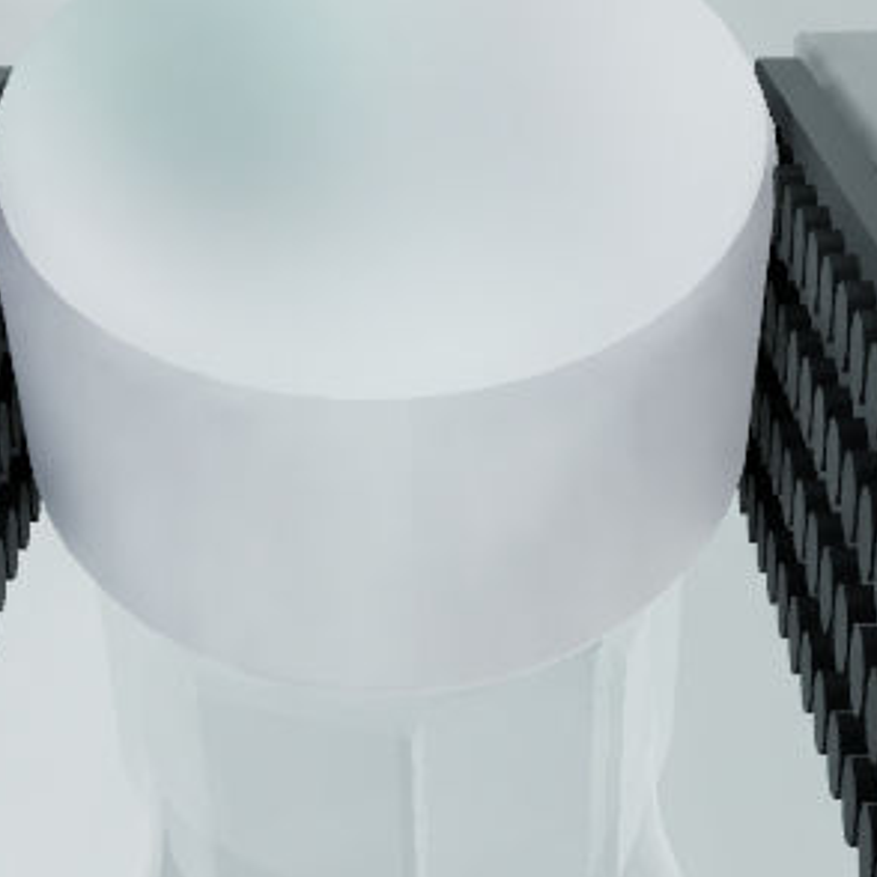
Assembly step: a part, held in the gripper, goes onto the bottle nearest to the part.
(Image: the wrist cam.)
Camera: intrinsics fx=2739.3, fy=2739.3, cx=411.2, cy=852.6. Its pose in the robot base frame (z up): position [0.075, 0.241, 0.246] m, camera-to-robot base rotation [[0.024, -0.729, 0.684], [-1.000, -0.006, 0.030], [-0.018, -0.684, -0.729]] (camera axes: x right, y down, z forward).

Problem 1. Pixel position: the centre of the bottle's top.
[387, 532]

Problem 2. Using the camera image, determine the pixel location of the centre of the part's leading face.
[388, 441]

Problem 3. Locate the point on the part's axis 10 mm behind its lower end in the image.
[384, 279]

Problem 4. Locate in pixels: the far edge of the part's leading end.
[381, 207]

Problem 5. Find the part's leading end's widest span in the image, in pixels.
699

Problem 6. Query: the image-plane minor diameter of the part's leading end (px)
500

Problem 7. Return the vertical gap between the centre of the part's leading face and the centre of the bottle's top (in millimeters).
3.3

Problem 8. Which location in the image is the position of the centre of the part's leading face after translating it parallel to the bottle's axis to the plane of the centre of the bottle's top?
[390, 495]

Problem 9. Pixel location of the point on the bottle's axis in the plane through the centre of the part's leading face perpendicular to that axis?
[386, 477]

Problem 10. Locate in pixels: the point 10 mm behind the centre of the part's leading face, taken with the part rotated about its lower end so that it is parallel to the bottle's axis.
[383, 261]

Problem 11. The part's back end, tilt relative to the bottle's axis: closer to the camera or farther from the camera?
closer

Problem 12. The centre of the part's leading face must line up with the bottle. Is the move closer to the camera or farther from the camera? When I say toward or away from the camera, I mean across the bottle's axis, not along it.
closer

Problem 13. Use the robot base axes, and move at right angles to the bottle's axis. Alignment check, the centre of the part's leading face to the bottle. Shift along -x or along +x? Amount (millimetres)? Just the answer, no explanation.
2.7 mm -x

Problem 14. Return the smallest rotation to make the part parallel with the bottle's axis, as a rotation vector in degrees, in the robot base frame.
[0, 7, 0]

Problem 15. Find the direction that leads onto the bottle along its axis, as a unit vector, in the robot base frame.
[0.00, 0.00, -1.00]

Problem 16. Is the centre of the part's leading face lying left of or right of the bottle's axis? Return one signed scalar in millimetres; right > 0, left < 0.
0.2

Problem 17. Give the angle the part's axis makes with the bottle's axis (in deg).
7.0
